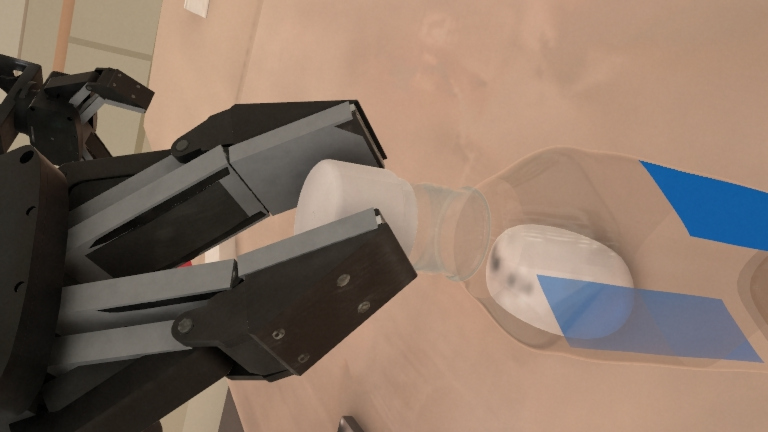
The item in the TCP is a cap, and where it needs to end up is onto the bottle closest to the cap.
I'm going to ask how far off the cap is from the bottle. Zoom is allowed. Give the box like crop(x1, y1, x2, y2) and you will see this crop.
crop(320, 130, 500, 310)
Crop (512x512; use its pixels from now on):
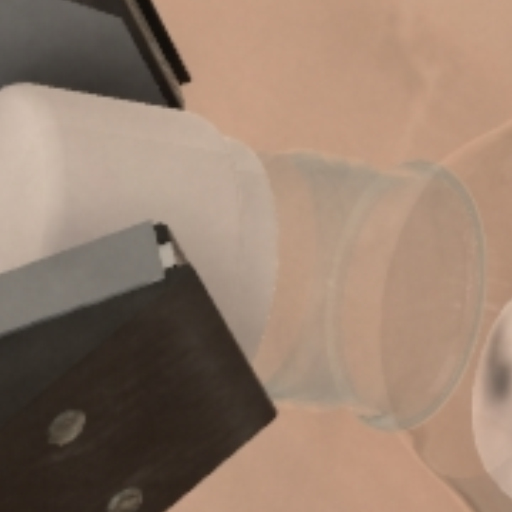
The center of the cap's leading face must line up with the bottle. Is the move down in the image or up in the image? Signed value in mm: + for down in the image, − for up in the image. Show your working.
Leading end at (206, 279), bottle at (270, 274)
Gap along the axis ≈ 7.6 mm
Pushed straight on, it lands at (272, 290)
Its miss has a component of 15.4 px down in the image
Scale that way ≈ 9.75 px/mm
Offset = 15.4 / 9.75 = 1.6 mm
=> -1.6
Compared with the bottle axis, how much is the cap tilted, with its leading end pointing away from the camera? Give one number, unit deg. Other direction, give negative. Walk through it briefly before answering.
If it were straight, the cap would be seen about 63° from end-on
It's seen about 63° from end-on
Its rear end leans 63 - 63 = 0°
=> 0
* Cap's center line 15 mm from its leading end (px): (71, 258)
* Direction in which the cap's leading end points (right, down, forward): [0.88, 0.15, 0.44]
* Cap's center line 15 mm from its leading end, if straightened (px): (71, 258)
